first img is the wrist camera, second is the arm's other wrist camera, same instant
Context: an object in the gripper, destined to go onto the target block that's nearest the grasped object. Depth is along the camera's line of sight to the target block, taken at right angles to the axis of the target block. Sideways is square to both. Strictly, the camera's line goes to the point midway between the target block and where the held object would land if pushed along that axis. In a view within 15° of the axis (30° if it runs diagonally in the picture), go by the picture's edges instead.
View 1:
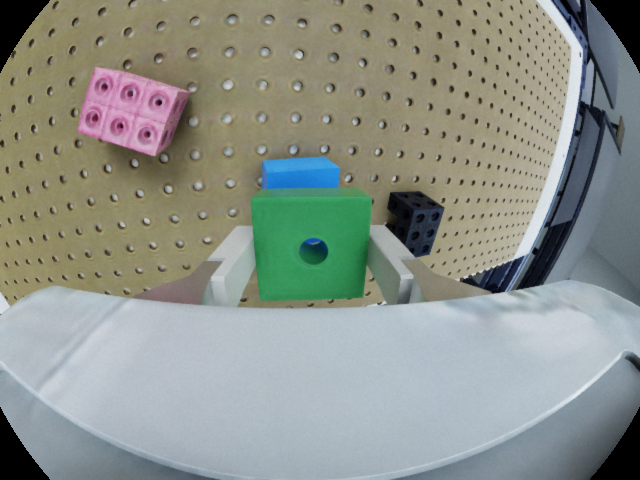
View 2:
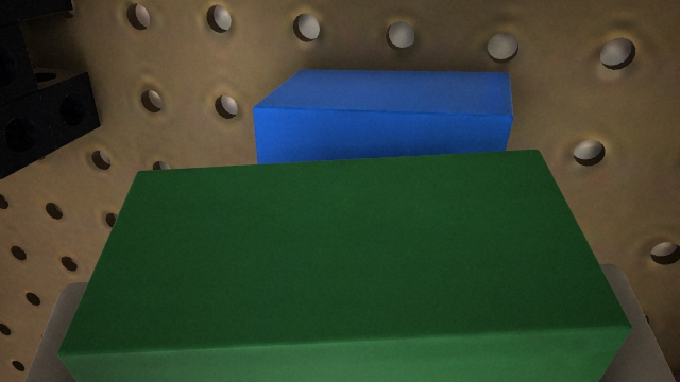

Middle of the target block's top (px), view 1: x=301, y=211
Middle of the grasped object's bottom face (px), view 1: x=311, y=234
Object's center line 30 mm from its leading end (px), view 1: x=311, y=252
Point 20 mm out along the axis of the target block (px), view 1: x=308, y=224
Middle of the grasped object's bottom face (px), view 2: x=341, y=282
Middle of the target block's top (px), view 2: x=368, y=231
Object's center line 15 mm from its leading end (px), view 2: x=343, y=354
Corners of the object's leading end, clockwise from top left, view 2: x=130, y=164, x=540, y=148, x=479, y=360, x=211, y=370
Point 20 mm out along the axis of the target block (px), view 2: x=347, y=284
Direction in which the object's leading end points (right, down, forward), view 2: [-0.02, -0.66, 0.75]
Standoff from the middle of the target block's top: 25.5 mm
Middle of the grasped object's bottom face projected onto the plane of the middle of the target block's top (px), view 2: x=369, y=214
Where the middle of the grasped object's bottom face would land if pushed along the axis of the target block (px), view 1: x=301, y=216
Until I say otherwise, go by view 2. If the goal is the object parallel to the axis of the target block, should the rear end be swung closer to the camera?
Yes
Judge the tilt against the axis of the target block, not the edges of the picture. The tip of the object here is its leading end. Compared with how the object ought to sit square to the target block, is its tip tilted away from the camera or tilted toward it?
Toward it
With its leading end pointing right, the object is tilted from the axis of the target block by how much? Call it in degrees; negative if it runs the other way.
-19
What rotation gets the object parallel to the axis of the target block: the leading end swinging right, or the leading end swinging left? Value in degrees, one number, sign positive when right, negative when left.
19
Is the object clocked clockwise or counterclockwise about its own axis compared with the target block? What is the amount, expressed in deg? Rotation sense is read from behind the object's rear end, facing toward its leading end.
0 degrees
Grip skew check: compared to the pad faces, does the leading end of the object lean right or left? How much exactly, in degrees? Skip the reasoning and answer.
0 degrees
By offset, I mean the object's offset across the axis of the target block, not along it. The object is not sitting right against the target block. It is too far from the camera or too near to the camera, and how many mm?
Too near to the camera, by 4.5 mm.
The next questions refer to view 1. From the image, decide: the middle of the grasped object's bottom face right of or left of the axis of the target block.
Left
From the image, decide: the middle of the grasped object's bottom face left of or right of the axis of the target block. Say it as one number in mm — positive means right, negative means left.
-2.1
